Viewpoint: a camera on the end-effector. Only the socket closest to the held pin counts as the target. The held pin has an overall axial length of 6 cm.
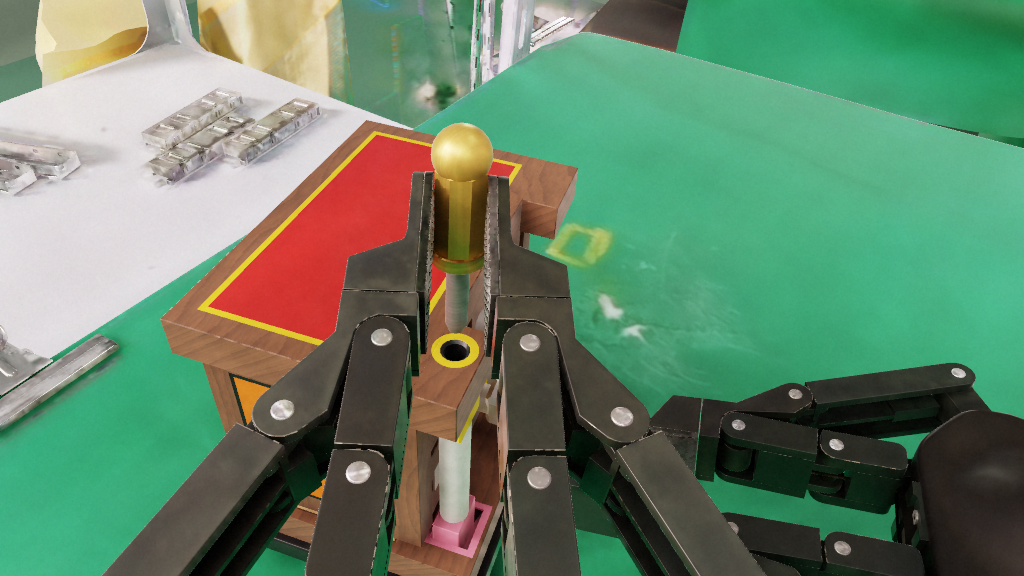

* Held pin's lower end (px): (455, 329)
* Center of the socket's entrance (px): (455, 350)
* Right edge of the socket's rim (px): (468, 350)
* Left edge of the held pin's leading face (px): (446, 329)
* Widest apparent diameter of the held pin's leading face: 19 px
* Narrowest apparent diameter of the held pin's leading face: 12 px
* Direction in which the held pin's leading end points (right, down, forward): [-0.08, 0.77, 0.63]
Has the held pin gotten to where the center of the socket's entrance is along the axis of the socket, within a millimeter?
No
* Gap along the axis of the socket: 0.55 cm
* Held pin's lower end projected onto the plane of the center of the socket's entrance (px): (455, 343)
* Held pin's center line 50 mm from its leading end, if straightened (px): (458, 170)
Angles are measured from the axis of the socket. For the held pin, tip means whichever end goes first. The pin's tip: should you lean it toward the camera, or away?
away
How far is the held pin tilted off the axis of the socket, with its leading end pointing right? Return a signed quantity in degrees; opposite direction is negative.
-0.9
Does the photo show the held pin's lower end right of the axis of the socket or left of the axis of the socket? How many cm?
Right, 0.01 cm
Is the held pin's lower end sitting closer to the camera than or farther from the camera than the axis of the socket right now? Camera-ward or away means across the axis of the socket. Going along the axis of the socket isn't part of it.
Farther
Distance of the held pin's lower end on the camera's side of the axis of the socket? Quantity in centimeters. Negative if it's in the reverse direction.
-0.26
